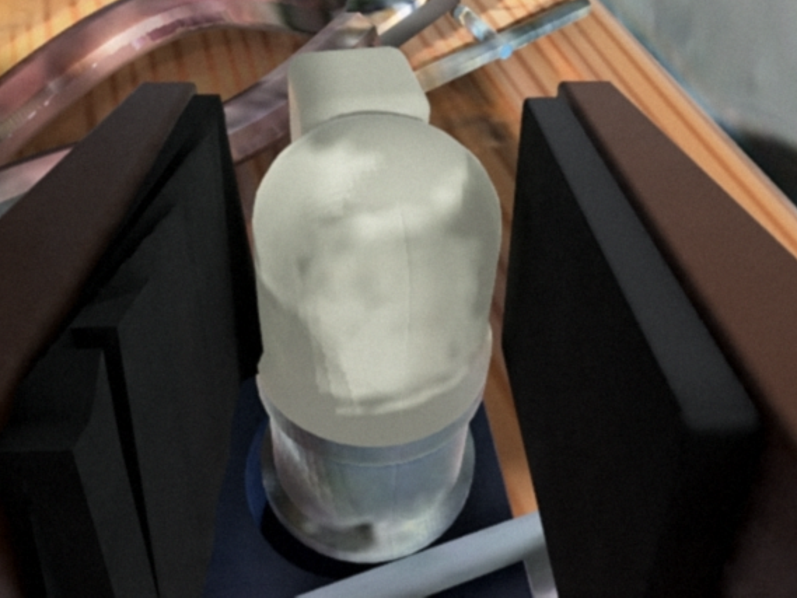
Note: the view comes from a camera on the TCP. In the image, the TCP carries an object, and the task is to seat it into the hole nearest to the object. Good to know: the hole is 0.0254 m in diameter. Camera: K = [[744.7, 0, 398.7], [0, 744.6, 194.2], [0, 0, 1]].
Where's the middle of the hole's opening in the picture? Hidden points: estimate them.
(349, 467)
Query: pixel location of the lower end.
(368, 456)
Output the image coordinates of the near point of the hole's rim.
(343, 579)
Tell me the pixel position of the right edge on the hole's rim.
(452, 471)
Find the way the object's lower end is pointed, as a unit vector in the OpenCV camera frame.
[-0.05, 0.78, 0.63]
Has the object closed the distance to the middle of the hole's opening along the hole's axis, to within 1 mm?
no
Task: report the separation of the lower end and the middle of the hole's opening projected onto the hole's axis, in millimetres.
7.5 mm
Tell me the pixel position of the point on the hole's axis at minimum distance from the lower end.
(350, 442)
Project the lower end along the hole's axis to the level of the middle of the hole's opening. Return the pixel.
(366, 480)
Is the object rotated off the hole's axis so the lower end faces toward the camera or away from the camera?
toward
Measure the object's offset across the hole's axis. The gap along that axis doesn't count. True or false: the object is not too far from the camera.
True
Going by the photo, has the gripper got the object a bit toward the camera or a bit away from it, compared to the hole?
A bit toward the camera, 1.6 mm.
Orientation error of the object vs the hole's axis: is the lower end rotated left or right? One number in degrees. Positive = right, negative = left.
1
